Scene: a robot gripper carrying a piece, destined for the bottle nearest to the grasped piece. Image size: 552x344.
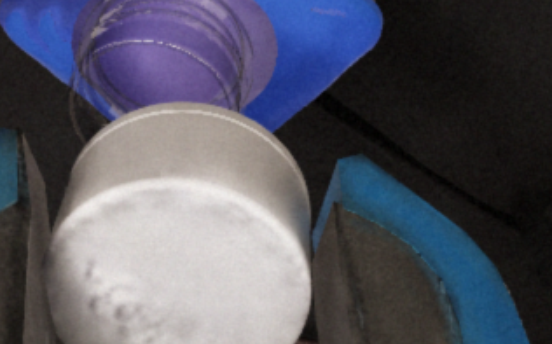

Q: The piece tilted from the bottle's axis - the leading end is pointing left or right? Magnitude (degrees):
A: 1° right
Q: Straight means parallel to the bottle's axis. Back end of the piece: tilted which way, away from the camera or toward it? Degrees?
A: Toward the camera, 5°
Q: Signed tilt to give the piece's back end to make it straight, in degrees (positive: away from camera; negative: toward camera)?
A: +5°
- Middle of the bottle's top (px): [151, 116]
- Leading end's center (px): [187, 212]
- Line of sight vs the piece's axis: 32°
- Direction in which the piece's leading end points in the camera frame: [0.02, -0.49, 0.87]
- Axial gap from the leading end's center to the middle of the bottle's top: 29.0 mm
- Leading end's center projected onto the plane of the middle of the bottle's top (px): [199, 122]
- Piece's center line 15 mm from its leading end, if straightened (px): [180, 272]
